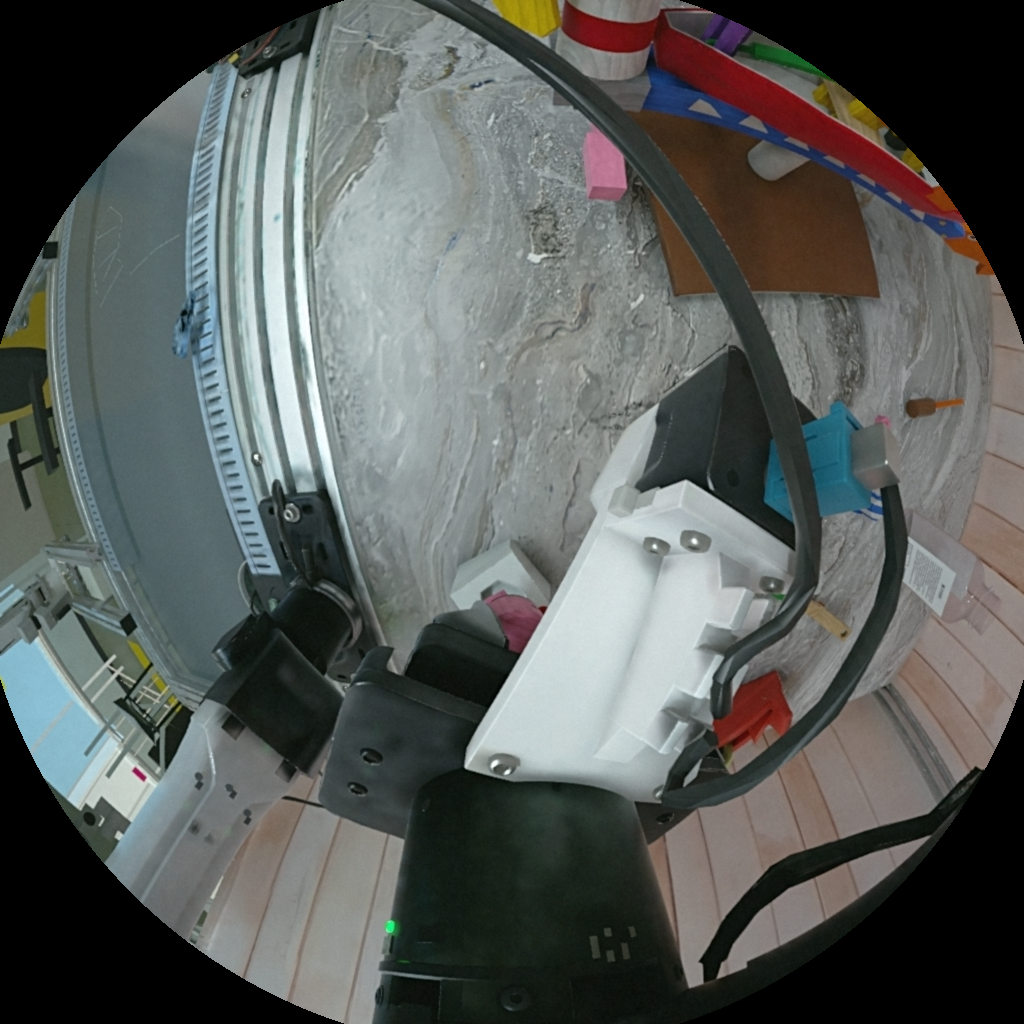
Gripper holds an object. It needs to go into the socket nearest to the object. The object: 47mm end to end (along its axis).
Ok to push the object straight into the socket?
Not yet. Move the object 2 mm away from the camera. Then guide it straight in.
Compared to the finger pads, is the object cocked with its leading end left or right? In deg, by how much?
0°
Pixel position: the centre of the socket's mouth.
(504, 606)
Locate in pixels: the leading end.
(506, 616)
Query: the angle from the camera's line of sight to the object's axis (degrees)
18°
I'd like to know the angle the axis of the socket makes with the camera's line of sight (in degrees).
17°
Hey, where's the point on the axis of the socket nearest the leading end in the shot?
(508, 620)
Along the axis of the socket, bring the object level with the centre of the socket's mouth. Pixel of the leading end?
(503, 603)
